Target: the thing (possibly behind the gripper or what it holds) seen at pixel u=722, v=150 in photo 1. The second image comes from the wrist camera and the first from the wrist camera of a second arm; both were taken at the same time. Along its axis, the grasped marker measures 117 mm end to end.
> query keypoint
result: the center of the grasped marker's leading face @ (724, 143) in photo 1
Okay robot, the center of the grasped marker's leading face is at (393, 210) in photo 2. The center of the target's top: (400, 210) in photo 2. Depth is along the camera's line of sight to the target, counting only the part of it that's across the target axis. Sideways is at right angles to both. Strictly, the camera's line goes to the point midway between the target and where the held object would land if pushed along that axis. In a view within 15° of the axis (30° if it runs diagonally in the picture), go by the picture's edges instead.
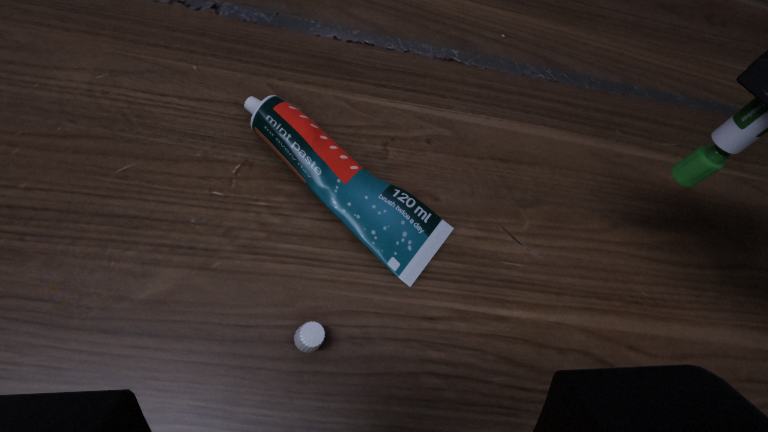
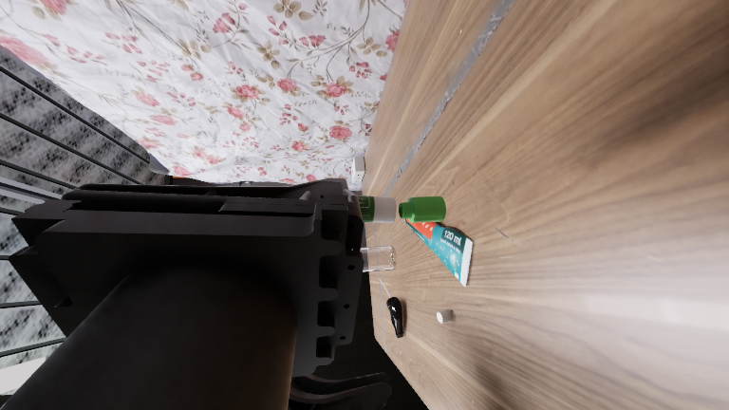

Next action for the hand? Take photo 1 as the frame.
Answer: Tilt the grasped marker's rear end 4° toward the bottom of the picture and 4° to the near side, pivoting on its leading end. Move the grasped marker 2 mm toward the bottom of the picture and 1 mm to the far side. Then slide it straight on.
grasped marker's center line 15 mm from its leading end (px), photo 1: (749, 123)
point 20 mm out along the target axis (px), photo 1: (756, 127)
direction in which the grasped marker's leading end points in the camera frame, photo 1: [-0.22, 0.54, 0.81]
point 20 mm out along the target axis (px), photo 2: (370, 212)
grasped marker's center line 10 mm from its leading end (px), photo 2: (378, 209)
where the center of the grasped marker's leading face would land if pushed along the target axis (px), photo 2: (399, 210)
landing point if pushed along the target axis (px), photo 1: (717, 147)
